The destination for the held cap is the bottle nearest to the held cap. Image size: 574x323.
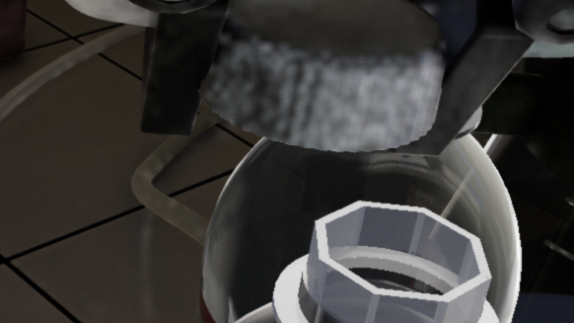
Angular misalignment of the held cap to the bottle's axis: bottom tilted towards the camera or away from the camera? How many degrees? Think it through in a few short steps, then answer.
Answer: Bottom at (313, 99)
10 mm back along its center line: (327, 24)
If it were straight, that would be at (326, 26)
The difference has a component of 2.1 px away from the camera
At about 3.31 px/mm, that's 2.1 / 3.31 = 0.6 mm
Its top leans asin(0.6 / 10) = 3° that way, so its bottom points towards the camera
Final answer: 3° towards
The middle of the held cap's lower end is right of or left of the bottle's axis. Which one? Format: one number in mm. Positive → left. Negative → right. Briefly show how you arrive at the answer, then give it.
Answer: Bottom at (313, 99), bottle at (401, 247)
Gap along the axis ≈ 22.1 mm
Pushed straight on, it lands at (287, 243)
Its miss has a component of 112.2 px left
Scale that way ≈ 7.48 px/mm
Offset = 112.2 / 7.48 = 15.0 mm
Final answer: 15.0
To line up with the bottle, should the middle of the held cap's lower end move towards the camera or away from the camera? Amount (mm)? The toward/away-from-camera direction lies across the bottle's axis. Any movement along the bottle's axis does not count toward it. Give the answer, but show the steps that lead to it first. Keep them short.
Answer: Bottom at (313, 99), bottle at (401, 247)
Gap along the axis ≈ 22.1 mm
Pushed straight on, it lands at (287, 243)
Its miss has a component of 19.6 px towards the camera
Scale that way ≈ 3.99 px/mm
Offset = 19.6 / 3.99 = 4.9 mm
Final answer: 4.9 mm away
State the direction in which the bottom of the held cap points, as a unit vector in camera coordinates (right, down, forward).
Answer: [-0.08, 0.87, 0.49]
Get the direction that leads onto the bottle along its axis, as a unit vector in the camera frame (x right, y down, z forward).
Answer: [-0.06, 0.84, 0.55]
